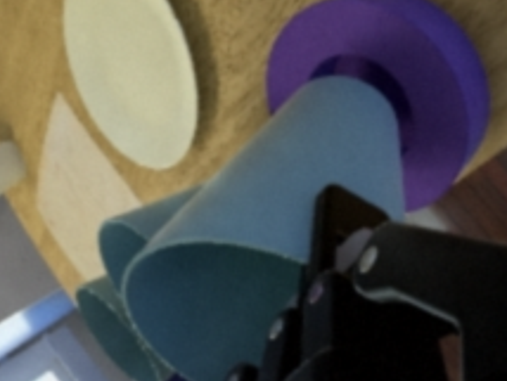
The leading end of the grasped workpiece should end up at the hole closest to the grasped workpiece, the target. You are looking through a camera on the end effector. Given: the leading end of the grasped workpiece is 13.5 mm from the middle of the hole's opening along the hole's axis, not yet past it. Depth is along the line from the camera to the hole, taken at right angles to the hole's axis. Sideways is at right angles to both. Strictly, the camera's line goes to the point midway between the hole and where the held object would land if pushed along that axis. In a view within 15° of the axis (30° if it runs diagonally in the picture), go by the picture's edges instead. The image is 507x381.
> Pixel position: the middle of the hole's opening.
(356, 114)

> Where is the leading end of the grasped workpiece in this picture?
(341, 124)

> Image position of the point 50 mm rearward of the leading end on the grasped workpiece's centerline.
(318, 189)

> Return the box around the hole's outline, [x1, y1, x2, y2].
[305, 54, 413, 170]

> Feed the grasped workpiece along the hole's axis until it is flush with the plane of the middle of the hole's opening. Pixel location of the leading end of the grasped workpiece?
(356, 113)

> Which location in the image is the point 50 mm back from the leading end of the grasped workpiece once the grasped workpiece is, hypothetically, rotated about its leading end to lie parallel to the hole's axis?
(275, 171)

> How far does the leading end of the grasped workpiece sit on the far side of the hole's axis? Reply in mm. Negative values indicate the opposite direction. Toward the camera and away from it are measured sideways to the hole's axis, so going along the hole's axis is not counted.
-0.3

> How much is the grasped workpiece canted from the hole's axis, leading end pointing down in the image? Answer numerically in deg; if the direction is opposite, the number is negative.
-18.2

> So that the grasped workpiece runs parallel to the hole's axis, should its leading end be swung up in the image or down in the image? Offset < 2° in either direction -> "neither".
Down

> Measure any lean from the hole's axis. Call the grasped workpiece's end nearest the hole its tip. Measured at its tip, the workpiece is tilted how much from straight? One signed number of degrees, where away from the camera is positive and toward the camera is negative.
+12.6°

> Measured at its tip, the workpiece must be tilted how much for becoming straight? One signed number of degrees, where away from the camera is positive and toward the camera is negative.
-12.6°
